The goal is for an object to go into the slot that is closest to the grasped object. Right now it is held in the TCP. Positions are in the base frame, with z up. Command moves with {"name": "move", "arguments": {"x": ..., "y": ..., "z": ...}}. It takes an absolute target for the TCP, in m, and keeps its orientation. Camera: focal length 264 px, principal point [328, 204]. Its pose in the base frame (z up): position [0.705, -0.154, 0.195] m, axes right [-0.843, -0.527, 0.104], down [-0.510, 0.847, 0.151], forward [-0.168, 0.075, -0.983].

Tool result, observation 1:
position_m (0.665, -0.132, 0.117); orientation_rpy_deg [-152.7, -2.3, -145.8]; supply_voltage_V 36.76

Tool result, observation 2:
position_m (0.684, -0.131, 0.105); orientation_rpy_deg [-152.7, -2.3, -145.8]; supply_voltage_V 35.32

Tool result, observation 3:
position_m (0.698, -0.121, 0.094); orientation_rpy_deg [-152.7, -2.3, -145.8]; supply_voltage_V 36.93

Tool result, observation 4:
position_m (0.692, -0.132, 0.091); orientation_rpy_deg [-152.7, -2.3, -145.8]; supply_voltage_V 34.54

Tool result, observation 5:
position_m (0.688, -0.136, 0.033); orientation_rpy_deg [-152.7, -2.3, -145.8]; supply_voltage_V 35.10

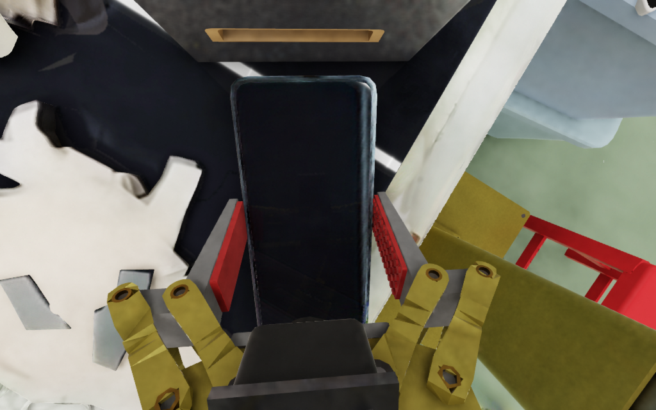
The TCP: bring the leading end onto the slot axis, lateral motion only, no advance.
{"name": "move", "arguments": {"x": 0.690, "y": -0.135, "z": 0.033}}

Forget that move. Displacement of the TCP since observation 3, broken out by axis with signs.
(-0.010, -0.015, -0.061)

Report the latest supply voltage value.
35.10 V
